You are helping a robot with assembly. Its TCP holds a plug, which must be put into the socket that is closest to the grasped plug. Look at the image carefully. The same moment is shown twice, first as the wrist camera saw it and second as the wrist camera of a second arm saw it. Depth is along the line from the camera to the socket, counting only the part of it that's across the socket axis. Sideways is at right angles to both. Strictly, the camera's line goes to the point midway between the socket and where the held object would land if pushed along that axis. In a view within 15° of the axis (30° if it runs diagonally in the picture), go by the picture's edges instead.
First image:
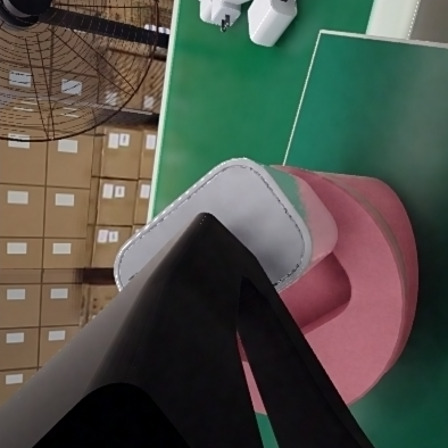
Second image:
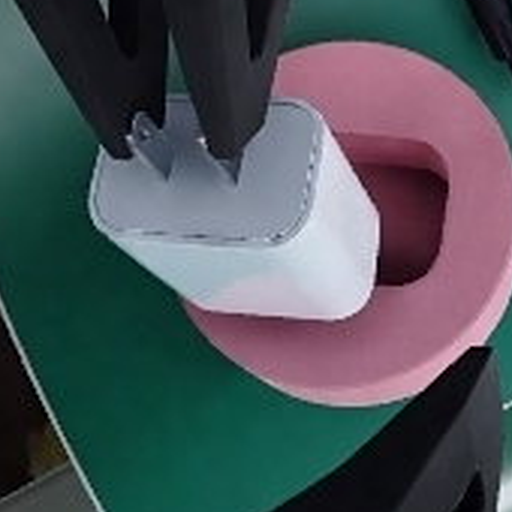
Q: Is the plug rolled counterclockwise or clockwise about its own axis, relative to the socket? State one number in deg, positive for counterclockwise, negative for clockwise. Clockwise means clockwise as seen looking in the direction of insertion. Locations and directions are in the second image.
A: 2
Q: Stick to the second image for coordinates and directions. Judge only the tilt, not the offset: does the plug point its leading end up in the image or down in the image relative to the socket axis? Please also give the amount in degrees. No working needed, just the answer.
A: 1° down
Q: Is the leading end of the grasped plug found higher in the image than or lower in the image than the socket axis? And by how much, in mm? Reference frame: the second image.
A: 12 mm lower
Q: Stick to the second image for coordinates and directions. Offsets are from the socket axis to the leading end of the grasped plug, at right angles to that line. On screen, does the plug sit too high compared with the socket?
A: No
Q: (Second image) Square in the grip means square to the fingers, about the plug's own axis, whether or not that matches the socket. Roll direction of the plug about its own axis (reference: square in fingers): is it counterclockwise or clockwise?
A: counterclockwise
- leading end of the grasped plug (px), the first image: [264, 242]
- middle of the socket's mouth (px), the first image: [268, 291]
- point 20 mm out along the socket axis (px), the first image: [242, 307]
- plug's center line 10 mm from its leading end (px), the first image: [253, 245]
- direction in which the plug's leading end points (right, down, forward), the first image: [0.35, 0.01, 0.94]
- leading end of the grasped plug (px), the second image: [279, 252]
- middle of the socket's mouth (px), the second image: [334, 203]
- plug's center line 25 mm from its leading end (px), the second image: [237, 206]
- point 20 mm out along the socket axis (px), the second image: [314, 167]
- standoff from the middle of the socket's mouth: 4 mm
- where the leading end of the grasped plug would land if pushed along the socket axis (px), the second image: [283, 257]
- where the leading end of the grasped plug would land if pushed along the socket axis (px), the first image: [268, 241]
